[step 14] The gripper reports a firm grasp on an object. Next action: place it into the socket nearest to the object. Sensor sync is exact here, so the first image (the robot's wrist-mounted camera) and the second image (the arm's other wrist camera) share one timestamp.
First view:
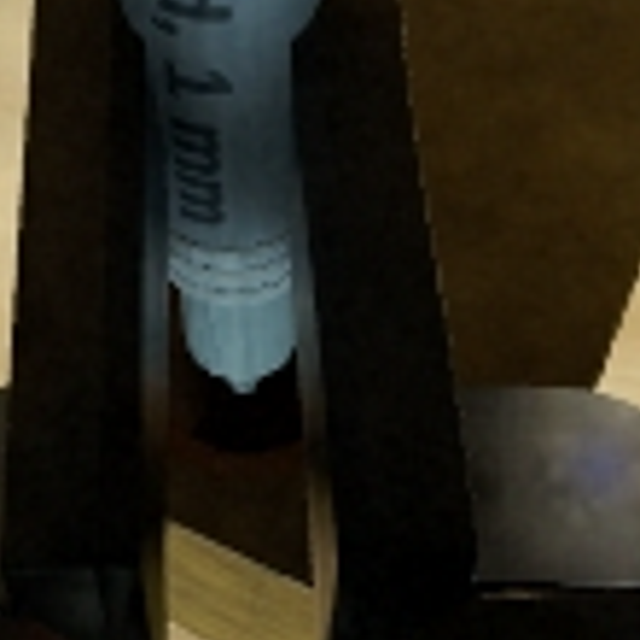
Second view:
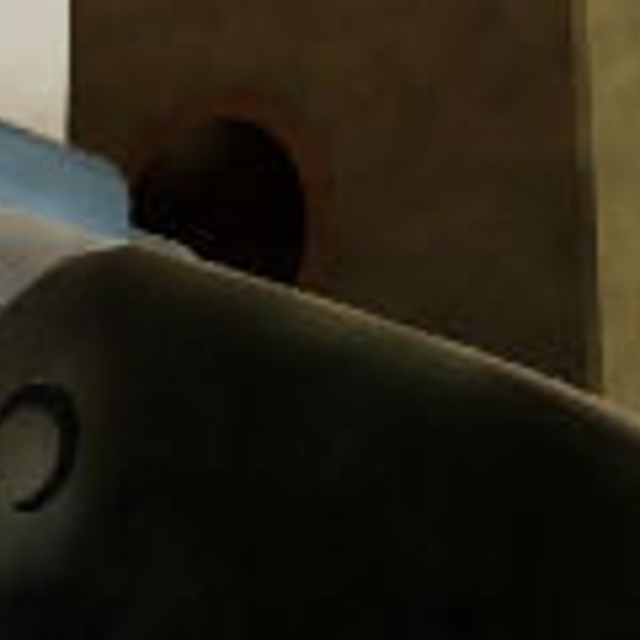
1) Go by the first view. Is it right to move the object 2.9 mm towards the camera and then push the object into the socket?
Not yet. That move goes the wrong way. Swing the object's tail end 5.3° towards the camera, pivoting on its leading end. Shift the object 2.9 mm away from the camera. Then guide it straight in.
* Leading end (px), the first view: [244, 384]
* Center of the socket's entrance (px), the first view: [246, 362]
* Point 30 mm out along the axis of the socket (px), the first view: [236, 194]
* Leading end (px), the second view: [192, 273]
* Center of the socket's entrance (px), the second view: [207, 242]
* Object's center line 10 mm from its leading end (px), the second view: [68, 227]
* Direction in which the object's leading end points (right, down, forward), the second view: [0.79, 0.30, 0.53]
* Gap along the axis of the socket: 2.6 mm
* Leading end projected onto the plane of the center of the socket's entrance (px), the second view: [222, 281]
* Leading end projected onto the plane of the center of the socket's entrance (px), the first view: [245, 396]

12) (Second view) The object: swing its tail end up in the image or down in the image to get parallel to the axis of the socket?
Down

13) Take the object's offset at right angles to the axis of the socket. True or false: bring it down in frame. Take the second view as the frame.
False

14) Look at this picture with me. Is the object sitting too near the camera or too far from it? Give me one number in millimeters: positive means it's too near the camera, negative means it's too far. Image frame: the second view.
+2.1 mm

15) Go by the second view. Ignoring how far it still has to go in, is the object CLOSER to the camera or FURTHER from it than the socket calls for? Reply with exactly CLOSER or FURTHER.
CLOSER
